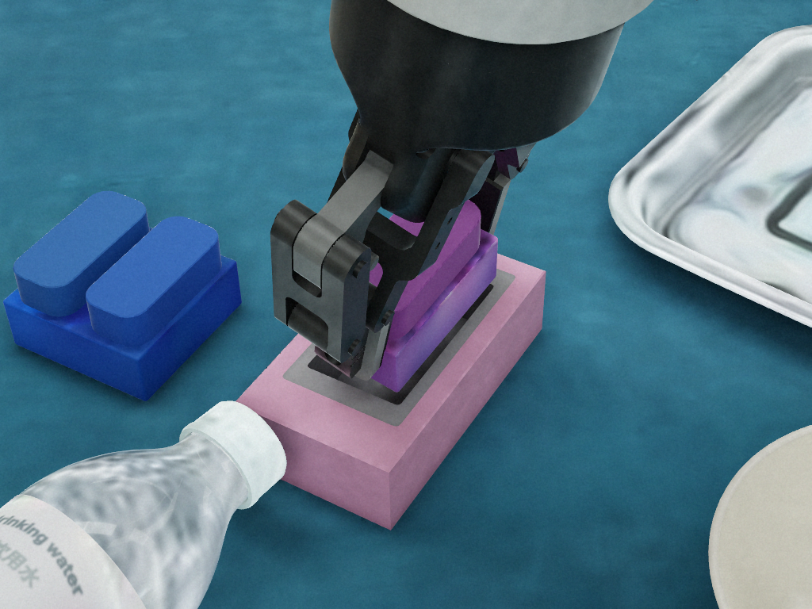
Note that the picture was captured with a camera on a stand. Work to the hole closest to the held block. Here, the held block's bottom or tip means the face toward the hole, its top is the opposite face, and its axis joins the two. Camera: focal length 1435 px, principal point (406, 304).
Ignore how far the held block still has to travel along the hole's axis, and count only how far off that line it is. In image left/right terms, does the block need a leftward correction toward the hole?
Yes

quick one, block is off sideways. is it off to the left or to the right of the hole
to the right

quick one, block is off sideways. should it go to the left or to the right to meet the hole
to the left

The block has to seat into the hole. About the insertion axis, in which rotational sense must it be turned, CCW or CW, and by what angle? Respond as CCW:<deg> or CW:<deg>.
CCW:4

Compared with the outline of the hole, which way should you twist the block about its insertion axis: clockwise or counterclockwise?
Twist it counterclockwise.

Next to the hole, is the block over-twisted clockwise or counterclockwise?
clockwise

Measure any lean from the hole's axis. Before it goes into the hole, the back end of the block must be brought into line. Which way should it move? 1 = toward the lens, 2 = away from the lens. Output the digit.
2

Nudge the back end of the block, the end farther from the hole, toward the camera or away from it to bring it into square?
Away from it
